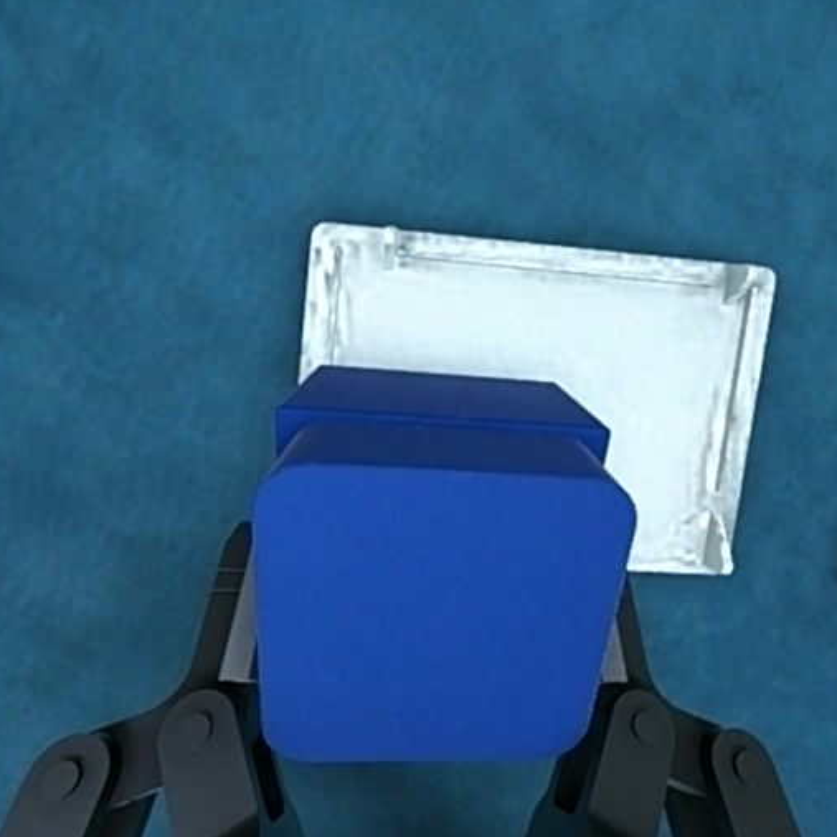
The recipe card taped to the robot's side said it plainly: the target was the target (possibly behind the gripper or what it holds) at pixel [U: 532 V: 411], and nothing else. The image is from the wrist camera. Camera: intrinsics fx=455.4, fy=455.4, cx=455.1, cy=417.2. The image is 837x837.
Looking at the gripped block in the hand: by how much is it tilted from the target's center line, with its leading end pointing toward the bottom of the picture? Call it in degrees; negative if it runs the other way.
-11

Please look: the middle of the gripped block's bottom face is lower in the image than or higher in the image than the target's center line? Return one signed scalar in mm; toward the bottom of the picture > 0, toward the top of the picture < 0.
+18

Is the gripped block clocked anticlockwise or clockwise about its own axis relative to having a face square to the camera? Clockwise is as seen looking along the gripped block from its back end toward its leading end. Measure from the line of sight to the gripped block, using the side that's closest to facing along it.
Clockwise

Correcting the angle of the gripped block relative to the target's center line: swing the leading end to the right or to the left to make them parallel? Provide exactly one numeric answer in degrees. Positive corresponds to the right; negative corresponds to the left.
0

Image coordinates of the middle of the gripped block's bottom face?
(431, 481)

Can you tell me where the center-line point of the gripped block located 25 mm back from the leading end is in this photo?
(434, 529)

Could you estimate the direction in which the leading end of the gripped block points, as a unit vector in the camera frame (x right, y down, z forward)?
[-0.08, -0.31, 0.95]

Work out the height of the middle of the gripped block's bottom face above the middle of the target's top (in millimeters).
12

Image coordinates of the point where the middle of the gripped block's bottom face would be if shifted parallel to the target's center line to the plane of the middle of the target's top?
(430, 471)

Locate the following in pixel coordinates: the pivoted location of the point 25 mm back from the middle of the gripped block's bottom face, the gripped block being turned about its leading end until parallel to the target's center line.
(434, 510)

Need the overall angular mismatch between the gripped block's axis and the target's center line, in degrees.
11
